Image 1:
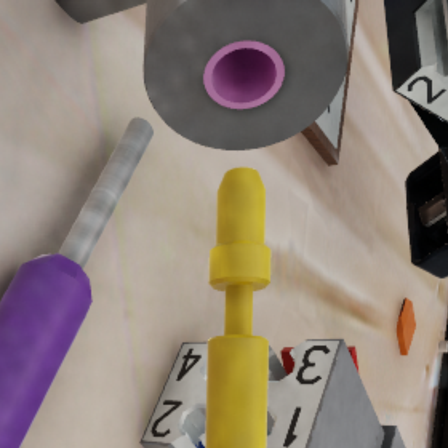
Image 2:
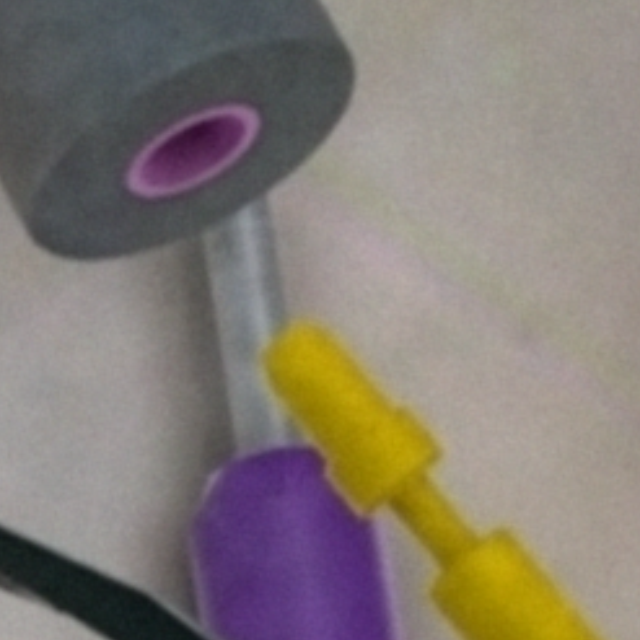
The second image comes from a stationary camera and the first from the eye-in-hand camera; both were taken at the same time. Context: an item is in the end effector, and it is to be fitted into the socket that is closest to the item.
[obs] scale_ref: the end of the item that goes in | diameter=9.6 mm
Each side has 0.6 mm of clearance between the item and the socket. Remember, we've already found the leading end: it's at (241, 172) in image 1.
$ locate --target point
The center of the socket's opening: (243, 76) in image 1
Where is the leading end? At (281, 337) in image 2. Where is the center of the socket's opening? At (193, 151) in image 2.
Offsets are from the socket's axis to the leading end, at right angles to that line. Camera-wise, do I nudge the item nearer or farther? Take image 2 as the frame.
farther

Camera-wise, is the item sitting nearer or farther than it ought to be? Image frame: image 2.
nearer

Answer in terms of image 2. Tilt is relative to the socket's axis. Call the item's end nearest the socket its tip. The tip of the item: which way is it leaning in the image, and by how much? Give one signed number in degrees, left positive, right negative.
10°

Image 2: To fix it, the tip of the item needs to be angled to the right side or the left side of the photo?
It needs to be angled to the right side.

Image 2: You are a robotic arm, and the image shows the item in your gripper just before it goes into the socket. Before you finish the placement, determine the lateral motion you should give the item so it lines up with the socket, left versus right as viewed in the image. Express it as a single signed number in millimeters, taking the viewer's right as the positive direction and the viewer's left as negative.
+1.3 mm

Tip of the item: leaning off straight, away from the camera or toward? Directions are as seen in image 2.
Toward

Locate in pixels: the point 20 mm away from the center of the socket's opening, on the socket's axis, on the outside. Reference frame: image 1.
(243, 176)

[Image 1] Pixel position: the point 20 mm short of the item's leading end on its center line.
(238, 303)

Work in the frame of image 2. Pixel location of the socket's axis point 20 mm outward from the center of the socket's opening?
(292, 328)

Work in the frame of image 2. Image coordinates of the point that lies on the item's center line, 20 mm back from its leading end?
(423, 509)

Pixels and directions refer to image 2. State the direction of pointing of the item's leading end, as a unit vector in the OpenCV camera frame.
[-0.63, -0.77, 0.07]

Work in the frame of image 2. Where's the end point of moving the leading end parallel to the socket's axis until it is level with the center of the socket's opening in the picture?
(178, 153)

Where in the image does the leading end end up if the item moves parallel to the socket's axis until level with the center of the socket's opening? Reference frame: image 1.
(241, 68)

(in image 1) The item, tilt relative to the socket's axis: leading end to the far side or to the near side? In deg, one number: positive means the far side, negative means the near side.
-20

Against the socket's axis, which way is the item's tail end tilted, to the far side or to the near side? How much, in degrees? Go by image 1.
Far side, 20 degrees

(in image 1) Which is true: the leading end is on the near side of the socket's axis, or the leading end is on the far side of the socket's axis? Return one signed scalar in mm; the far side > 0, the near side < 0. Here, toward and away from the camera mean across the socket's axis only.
-1.7

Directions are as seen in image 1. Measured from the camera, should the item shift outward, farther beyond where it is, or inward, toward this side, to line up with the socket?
Outward
